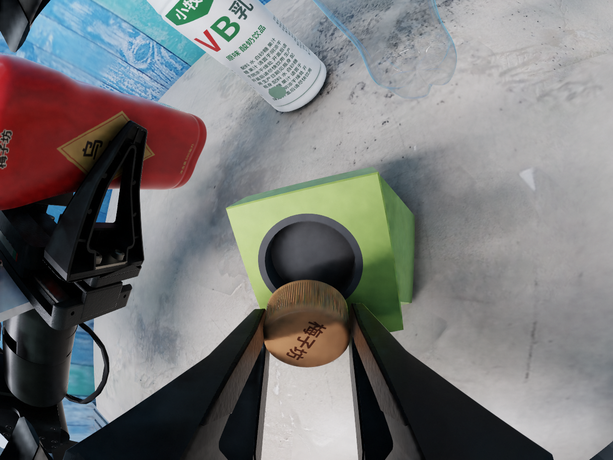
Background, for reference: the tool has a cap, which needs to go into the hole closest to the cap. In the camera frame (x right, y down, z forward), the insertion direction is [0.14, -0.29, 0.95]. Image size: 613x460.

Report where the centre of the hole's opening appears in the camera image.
[309, 265]
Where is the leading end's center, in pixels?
[307, 312]
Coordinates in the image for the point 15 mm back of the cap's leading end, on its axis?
[306, 341]
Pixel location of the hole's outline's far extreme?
[299, 302]
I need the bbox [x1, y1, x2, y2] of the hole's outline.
[264, 221, 355, 304]
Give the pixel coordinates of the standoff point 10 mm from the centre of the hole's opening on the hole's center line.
[305, 278]
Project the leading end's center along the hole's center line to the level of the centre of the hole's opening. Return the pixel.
[308, 306]
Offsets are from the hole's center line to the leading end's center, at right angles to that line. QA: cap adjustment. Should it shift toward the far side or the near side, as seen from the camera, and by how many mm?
Near side, 17.1 mm
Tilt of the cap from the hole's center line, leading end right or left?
Left
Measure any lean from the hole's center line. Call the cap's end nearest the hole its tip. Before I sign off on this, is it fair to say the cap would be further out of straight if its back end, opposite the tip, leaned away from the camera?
Yes
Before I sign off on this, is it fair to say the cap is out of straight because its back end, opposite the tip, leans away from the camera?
Yes
